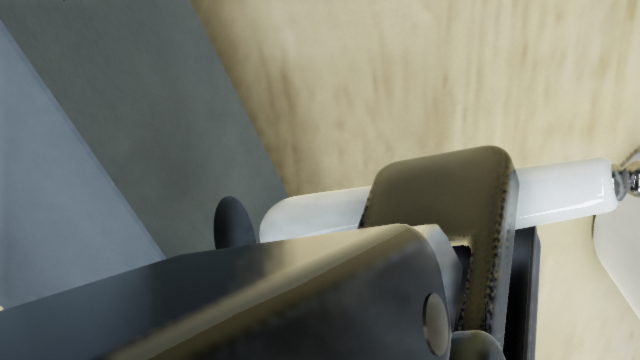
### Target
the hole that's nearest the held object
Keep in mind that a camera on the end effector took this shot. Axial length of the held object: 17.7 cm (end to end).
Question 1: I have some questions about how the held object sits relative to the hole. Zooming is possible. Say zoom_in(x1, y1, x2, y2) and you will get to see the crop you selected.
zoom_in(150, 120, 390, 360)
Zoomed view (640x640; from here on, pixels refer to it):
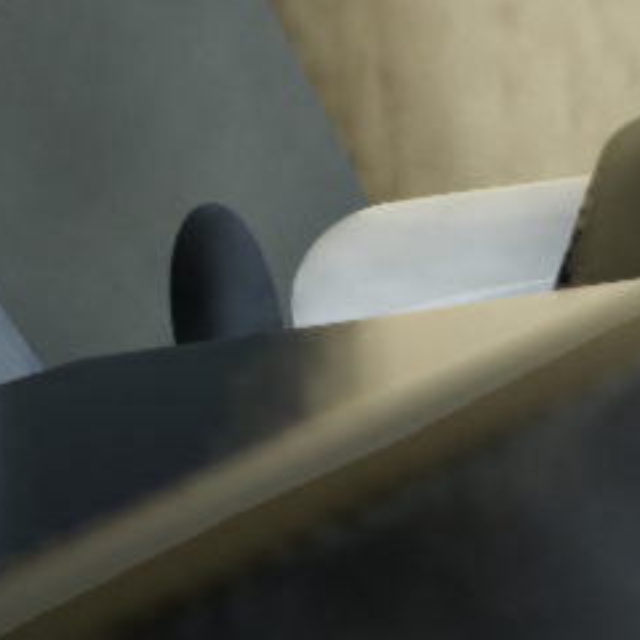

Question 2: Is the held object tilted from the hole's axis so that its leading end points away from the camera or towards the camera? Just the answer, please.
away

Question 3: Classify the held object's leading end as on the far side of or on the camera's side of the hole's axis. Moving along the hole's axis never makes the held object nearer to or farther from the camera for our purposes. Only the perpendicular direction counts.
camera's side

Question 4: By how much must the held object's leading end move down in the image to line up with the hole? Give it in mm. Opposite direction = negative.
-0.2

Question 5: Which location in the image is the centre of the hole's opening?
x=230, y=325

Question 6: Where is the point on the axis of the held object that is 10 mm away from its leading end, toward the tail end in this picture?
x=430, y=297

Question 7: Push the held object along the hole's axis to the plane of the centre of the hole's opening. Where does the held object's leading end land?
x=191, y=334

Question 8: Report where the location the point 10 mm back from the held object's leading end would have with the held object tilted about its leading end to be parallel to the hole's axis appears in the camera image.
x=438, y=294

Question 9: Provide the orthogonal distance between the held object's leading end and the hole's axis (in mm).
6.5 mm
